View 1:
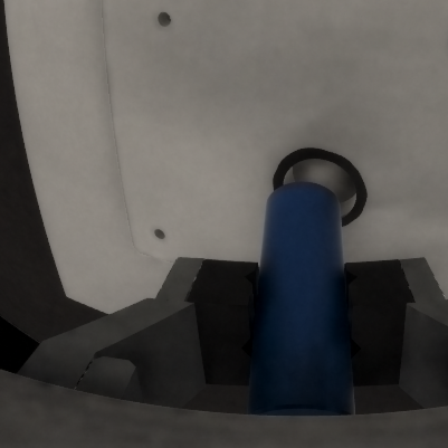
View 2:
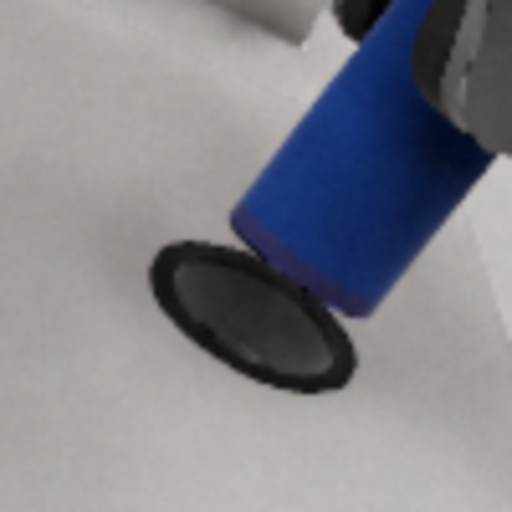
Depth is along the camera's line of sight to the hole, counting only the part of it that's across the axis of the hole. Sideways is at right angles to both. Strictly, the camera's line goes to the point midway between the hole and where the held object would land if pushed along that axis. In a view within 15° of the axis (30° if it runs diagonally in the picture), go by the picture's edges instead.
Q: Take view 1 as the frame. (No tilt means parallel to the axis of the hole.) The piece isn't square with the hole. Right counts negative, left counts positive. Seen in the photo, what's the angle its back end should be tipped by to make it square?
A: 17°
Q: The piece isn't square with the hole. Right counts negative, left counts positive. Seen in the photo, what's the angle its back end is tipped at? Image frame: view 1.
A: -17°
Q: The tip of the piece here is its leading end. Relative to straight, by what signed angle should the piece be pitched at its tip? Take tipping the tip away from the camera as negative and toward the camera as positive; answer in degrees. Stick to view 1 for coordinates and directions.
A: -5°
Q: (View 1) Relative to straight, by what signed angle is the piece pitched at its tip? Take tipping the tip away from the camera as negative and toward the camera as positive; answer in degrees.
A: +5°
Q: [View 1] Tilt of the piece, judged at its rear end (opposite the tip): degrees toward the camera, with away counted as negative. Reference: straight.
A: -5°
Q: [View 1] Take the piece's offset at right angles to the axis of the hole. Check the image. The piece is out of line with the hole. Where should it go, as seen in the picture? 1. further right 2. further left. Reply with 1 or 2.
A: 1
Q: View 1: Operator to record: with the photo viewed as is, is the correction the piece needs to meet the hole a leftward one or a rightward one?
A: Rightward
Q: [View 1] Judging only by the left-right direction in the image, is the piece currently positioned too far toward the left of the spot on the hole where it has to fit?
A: Yes
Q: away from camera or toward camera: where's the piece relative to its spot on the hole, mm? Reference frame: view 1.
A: away from camera, 1.0 mm
